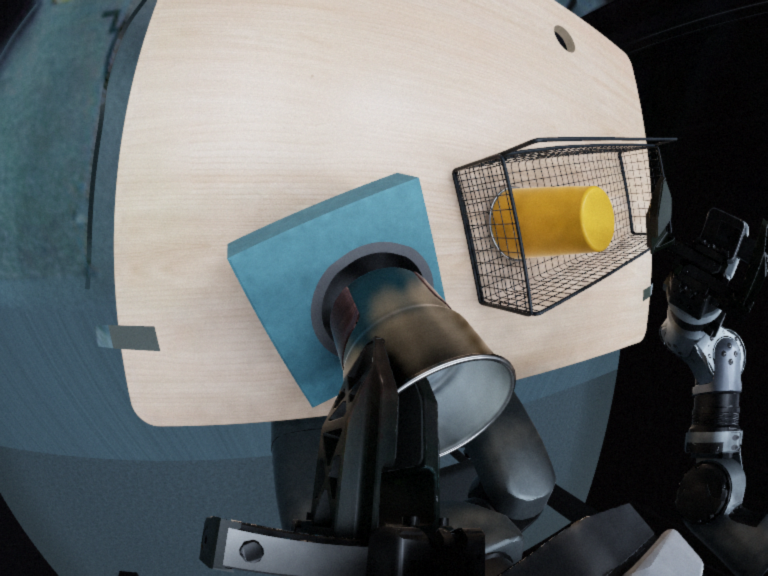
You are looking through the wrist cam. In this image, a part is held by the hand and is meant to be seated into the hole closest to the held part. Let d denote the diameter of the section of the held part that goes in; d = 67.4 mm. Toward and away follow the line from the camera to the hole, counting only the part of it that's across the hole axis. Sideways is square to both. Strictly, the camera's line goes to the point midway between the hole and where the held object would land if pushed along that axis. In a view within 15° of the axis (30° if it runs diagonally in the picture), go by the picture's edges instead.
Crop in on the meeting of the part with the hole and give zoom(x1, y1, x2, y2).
zoom(310, 170, 590, 450)
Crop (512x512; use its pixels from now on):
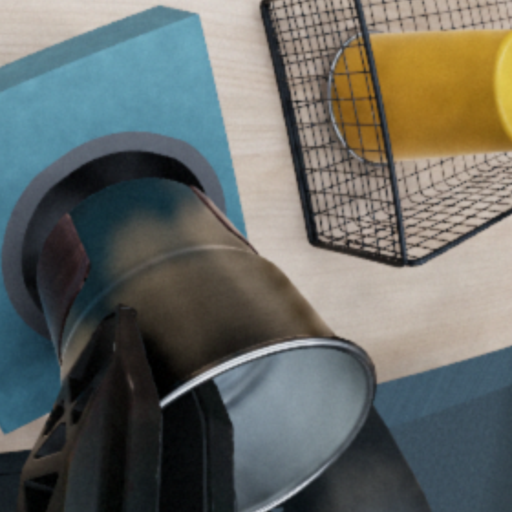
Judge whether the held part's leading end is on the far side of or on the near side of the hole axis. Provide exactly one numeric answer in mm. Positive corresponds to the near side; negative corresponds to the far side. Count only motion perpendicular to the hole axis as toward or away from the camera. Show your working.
Leading end at (131, 259), hole at (121, 247)
Gap along the axis ≈ 10.0 mm
Pushed straight in, it lands at (119, 246)
Its miss has a component of 1.4 px to the near side
Scale that way ≈ 2.34 px/mm
Offset = 1.4 / 2.34 = 0.6 mm
So: 0.6
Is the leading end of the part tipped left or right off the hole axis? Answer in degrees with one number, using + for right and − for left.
9
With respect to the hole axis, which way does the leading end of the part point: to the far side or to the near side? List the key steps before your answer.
Leading end at (131, 259)
50 mm back along its center line: (190, 363)
If it were straight, that would be at (206, 340)
The difference has a component of 7.8 px to the far side
At about 2.44 px/mm, that's 7.8 / 2.44 = 3.2 mm
Its back end leans asin(3.2 / 50) = 4° that way, so its leading end points to the near side
So: near side
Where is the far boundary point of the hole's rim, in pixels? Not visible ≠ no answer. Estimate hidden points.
(173, 303)
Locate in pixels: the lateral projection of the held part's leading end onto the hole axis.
(133, 260)
